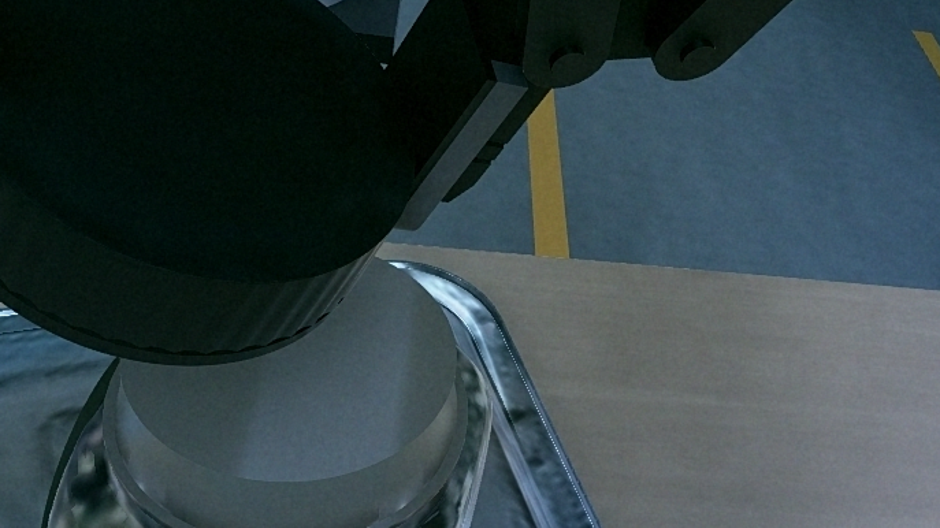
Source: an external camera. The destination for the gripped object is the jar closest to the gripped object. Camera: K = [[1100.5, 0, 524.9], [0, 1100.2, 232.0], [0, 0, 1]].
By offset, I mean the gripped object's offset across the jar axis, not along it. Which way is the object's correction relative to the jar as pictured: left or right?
Right
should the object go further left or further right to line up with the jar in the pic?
further right
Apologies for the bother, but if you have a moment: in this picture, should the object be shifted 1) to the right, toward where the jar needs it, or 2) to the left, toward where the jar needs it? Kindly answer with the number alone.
1
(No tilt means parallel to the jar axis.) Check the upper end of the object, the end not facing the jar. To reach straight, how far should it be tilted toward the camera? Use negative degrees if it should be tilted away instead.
-12°
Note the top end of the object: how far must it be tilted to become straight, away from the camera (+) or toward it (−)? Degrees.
12°
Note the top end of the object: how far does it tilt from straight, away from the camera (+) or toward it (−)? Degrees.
-12°
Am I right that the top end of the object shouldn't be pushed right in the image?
Yes
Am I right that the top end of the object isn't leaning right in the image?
No
